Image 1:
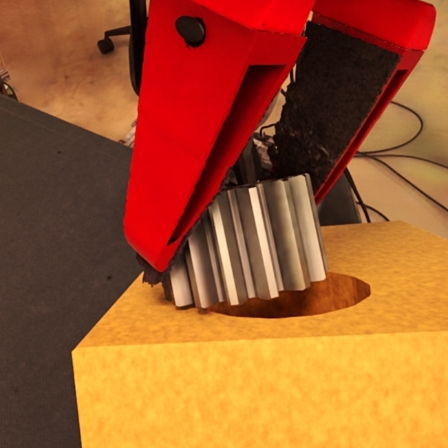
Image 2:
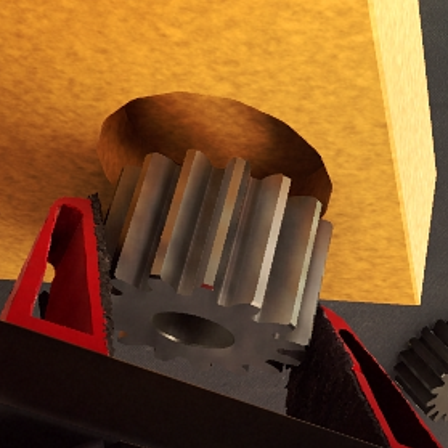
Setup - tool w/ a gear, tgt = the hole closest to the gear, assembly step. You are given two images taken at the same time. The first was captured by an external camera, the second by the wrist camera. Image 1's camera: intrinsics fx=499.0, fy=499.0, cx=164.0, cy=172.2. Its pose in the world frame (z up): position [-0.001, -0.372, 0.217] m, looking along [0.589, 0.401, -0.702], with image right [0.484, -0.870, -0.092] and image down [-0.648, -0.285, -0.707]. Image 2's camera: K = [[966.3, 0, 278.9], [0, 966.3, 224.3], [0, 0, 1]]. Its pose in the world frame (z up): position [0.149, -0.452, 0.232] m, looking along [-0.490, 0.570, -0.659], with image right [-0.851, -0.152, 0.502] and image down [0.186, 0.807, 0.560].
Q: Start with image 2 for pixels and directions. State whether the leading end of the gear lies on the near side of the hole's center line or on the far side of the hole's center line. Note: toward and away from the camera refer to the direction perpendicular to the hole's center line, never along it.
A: Far side
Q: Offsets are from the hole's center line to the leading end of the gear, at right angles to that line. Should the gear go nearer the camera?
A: Yes
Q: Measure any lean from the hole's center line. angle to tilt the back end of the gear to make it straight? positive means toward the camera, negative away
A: +6°
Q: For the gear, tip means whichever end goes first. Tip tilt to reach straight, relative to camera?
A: 6° away from the camera.
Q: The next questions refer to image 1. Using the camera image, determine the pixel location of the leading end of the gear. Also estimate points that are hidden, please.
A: (245, 283)
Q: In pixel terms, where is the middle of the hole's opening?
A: (278, 290)
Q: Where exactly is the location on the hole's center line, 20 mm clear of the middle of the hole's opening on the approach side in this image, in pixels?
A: (270, 213)
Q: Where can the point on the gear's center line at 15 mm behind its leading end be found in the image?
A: (234, 227)
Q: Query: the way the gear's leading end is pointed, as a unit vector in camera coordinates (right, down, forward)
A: [0.20, 0.98, -0.04]
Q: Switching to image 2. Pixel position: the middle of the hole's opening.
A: (213, 174)
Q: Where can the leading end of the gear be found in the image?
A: (224, 211)
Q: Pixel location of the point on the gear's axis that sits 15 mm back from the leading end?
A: (205, 280)
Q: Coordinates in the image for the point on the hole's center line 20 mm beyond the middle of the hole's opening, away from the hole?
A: (187, 264)
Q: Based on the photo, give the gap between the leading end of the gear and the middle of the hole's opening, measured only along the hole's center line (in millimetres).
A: 2.4 mm
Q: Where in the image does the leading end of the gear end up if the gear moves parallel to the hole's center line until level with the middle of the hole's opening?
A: (227, 201)
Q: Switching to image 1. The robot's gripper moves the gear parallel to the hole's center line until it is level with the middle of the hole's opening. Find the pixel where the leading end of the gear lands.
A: (246, 292)
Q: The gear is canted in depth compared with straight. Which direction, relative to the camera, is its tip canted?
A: Toward the camera
